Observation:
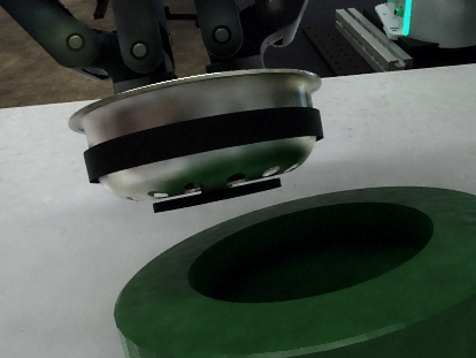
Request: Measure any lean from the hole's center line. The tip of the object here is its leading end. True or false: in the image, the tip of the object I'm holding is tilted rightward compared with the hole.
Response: False
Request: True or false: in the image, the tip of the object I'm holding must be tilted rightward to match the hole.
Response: True
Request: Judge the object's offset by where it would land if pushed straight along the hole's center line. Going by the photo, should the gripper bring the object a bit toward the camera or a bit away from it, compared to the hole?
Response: A bit toward the camera, 9 mm.
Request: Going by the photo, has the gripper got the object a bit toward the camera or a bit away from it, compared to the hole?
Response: A bit away from the camera, 9 mm.
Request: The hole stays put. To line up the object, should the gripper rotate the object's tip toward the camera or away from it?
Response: Rotate the tip 10° away from the camera.
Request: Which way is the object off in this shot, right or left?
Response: It's off to the left.
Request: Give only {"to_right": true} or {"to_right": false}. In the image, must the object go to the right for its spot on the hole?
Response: {"to_right": true}
